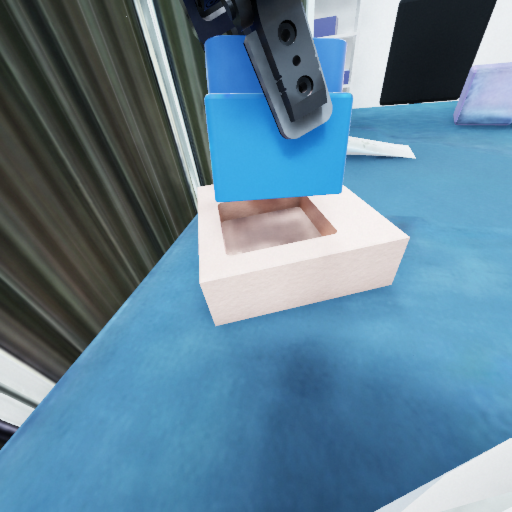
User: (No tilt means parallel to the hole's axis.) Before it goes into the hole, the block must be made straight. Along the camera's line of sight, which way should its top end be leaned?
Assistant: Toward the camera
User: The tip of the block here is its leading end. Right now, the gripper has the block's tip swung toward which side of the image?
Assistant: Left
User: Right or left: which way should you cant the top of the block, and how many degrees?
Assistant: Left, 4 degrees
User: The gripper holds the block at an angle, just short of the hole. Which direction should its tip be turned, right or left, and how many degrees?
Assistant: Right, 4 degrees
